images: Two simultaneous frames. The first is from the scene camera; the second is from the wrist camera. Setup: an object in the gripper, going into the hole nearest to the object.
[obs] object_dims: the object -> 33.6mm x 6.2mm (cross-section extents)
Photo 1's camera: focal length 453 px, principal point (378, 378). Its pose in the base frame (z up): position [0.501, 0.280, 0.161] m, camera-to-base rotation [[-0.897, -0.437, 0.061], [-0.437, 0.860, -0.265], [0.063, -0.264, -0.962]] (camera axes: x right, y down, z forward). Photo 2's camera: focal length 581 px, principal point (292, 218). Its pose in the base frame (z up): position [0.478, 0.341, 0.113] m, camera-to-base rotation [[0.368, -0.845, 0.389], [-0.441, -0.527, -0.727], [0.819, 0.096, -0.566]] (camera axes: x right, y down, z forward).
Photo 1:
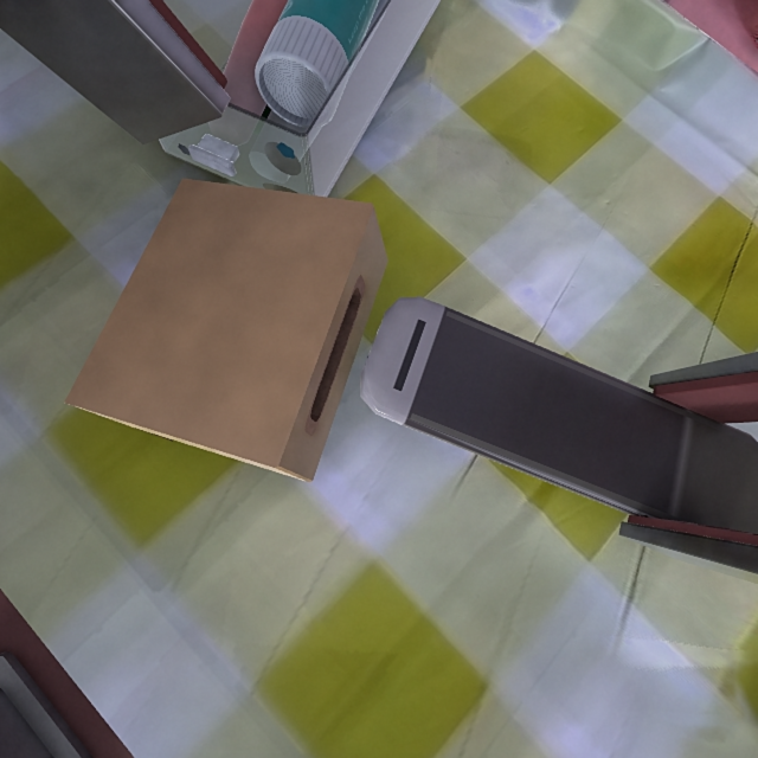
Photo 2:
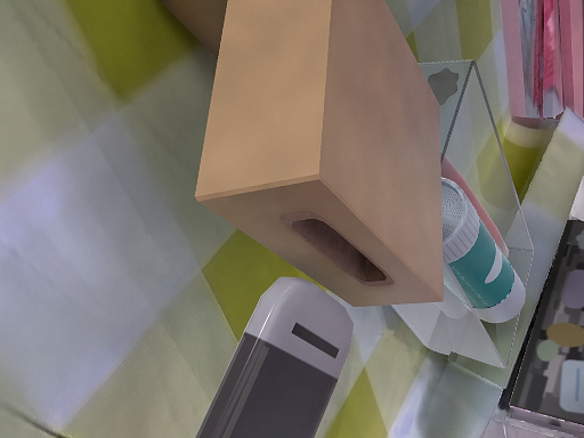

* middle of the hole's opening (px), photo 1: (337, 352)
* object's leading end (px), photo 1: (373, 343)
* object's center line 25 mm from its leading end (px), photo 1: (461, 379)
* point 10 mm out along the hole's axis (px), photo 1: (376, 361)
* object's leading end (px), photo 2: (323, 294)
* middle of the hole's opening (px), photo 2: (343, 254)
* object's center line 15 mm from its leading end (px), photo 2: (294, 361)
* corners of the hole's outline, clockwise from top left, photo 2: (284, 222), (320, 217), (391, 279), (361, 282)
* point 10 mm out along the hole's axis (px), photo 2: (341, 303)
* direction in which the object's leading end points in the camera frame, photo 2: [0.41, -0.88, 0.24]
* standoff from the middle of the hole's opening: 5.4 mm
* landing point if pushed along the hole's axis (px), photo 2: (325, 269)
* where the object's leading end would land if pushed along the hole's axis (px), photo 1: (353, 339)
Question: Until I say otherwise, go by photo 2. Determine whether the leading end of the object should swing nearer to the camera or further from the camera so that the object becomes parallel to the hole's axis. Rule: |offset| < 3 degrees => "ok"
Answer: further
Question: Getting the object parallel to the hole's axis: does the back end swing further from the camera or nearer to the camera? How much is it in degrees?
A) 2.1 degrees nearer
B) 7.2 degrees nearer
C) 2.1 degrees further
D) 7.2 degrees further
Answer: B
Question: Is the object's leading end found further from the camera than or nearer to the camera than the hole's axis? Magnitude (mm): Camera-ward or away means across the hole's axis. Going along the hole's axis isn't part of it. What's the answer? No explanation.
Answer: 9.8 mm further
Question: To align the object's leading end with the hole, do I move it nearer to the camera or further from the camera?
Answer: nearer
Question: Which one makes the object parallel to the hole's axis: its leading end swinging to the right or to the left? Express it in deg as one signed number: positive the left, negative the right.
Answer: 19.8
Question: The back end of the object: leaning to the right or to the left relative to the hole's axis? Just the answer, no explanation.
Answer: left
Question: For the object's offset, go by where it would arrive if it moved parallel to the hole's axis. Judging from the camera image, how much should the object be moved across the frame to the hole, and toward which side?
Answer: 3.6 mm toward the right
